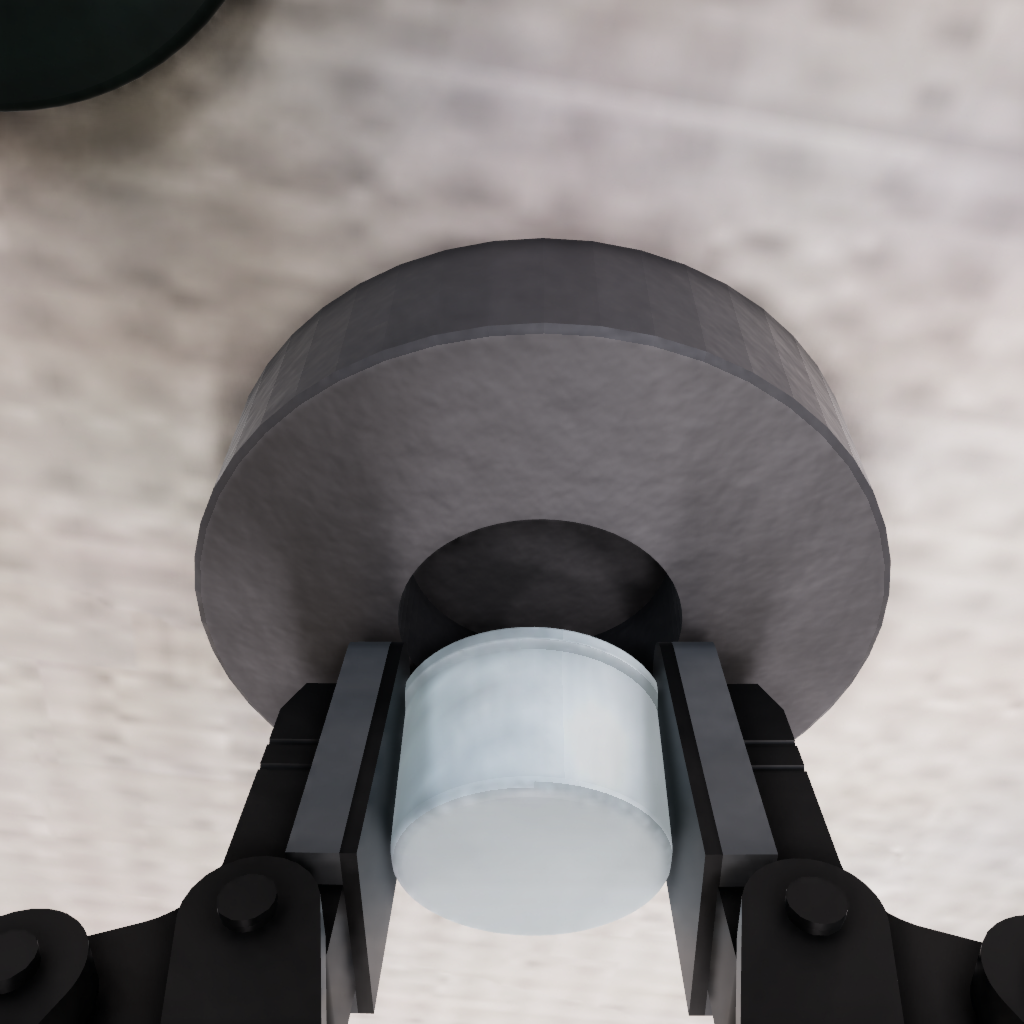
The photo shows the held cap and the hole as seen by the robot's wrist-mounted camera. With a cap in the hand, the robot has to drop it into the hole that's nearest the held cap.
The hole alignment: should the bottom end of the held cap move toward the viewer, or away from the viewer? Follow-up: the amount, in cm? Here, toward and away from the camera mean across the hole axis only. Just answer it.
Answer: Toward, 1.22 cm
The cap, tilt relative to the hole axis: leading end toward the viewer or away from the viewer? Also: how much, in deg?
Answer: 0 degrees
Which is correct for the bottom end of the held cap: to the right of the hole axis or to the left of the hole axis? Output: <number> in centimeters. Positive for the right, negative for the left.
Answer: -0.11
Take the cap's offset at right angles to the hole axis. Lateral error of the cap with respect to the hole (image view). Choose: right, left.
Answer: Left
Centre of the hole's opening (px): (539, 626)
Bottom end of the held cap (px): (531, 716)
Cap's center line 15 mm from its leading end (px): (531, 819)
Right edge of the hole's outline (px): (681, 626)
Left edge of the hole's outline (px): (398, 626)
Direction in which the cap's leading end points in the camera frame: [0.02, -0.65, 0.76]
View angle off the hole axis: 47 degrees
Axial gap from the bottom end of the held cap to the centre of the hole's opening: 0.42 cm
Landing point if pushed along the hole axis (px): (531, 690)
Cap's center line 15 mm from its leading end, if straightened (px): (531, 818)
